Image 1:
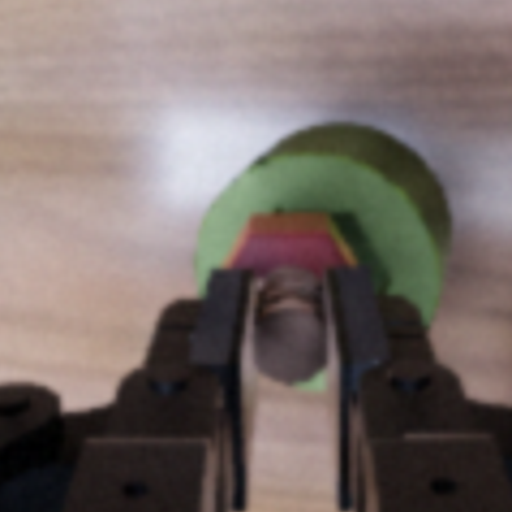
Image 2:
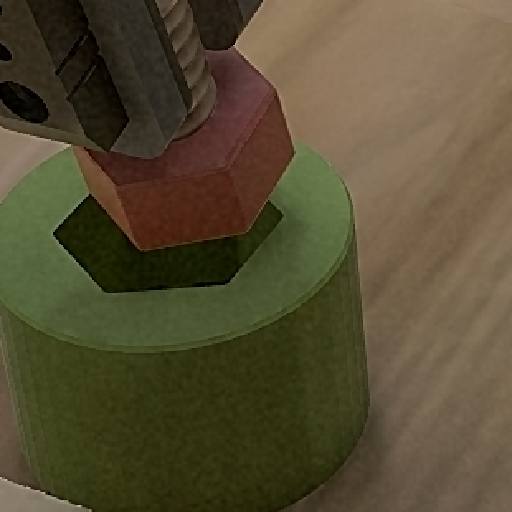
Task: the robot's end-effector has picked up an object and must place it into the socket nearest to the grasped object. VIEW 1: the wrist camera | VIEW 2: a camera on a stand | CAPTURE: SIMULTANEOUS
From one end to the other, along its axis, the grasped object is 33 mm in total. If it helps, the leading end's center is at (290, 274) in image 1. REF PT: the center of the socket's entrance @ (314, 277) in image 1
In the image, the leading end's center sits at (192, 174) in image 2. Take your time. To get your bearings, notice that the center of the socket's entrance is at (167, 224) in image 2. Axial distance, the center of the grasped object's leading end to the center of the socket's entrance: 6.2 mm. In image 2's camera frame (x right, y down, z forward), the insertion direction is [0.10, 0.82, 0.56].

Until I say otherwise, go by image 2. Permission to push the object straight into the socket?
Not yet. Swing the object's back end 8° right and 10° away from the camera, pivoting on its leading end. Shift the object 4 mm left and 1 mm toward the camera. Then guide it straight in.
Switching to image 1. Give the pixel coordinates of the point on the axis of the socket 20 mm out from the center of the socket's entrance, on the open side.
(290, 316)
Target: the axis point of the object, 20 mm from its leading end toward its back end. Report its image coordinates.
(290, 317)
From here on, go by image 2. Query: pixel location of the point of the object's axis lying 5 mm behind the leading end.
(183, 147)
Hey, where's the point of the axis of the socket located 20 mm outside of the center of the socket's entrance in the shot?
(148, 91)
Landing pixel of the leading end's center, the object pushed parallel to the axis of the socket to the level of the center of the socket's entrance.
(198, 215)
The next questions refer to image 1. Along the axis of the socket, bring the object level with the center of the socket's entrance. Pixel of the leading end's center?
(297, 263)
